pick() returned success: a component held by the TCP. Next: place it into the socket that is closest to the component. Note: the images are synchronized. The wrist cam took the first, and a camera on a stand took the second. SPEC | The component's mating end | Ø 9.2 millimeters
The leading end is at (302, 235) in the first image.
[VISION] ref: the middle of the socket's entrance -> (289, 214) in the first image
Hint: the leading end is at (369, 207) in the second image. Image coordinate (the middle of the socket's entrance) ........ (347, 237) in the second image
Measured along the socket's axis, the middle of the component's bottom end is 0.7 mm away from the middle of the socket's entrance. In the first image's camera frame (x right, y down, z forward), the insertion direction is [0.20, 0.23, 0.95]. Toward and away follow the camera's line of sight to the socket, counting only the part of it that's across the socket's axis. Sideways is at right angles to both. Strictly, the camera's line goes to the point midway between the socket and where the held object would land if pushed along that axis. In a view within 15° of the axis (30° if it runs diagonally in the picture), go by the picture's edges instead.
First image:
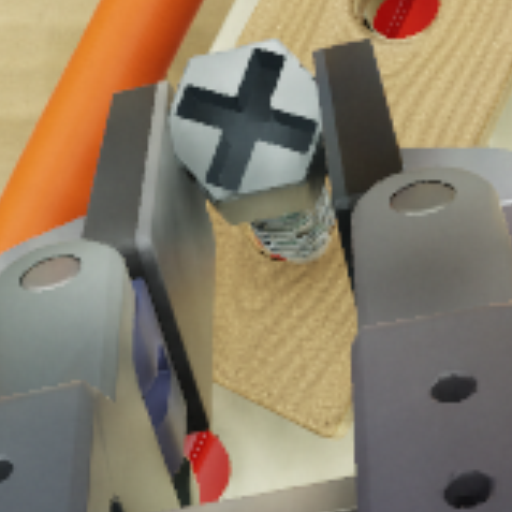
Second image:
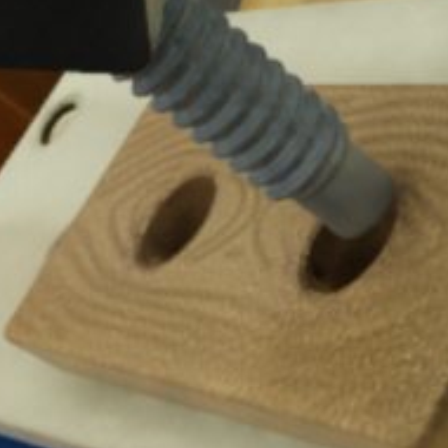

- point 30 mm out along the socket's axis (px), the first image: (243, 160)
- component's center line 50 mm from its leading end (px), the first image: (249, 125)
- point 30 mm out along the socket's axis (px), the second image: (119, 70)
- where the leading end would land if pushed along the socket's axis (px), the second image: (374, 211)
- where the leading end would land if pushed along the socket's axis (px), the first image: (303, 236)
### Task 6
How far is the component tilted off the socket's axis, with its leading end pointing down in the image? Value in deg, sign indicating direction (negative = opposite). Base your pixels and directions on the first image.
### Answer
1
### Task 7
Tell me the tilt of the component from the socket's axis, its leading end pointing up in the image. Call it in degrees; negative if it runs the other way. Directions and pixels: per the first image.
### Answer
-1
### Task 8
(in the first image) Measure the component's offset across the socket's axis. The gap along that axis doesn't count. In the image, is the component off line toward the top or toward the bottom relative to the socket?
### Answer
Toward the bottom
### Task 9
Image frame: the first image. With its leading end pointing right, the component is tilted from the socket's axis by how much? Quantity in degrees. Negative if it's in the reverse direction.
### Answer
-4
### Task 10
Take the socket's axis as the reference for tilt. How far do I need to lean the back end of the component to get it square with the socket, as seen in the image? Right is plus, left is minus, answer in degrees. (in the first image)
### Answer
-4°
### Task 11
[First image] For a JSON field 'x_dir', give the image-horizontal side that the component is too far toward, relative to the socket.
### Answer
right
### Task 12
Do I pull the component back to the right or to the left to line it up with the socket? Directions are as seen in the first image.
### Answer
left
